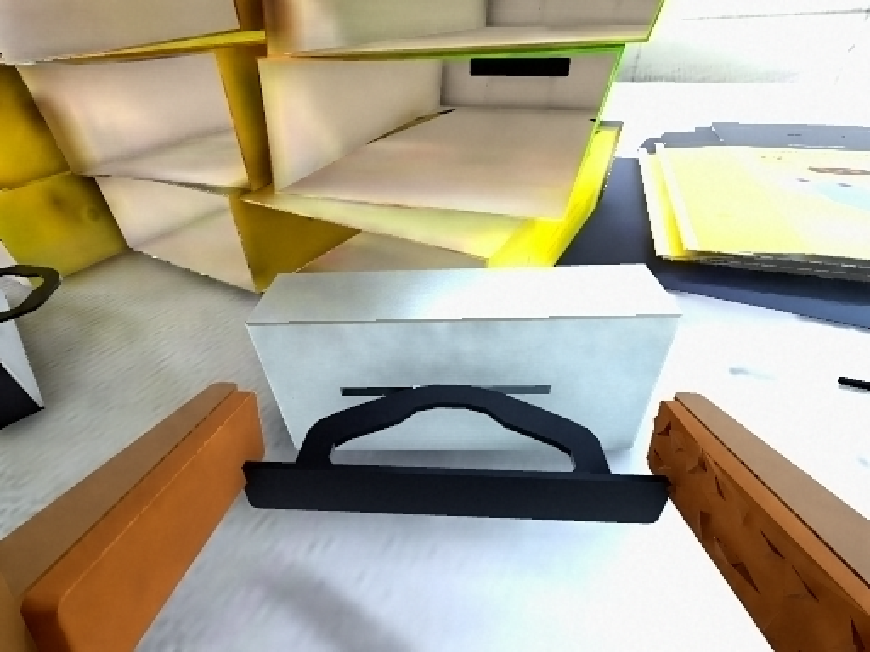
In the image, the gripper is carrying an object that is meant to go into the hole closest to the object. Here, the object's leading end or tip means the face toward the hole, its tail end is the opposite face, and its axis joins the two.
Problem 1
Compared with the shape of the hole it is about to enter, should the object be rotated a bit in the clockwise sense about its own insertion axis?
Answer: No
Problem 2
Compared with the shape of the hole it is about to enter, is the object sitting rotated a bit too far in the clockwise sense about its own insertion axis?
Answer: Yes
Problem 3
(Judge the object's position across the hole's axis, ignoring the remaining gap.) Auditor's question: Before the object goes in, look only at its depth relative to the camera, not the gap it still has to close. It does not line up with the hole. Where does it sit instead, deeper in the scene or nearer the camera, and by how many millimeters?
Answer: Nearer the camera, 14.1 mm
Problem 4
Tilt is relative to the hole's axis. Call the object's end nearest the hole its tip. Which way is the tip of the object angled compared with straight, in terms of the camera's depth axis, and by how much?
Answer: Away from the camera, 5°
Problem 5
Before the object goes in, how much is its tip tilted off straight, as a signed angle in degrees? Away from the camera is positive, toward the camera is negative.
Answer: +5°
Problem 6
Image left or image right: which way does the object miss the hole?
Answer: Image right
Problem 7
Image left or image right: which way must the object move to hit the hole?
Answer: Image left
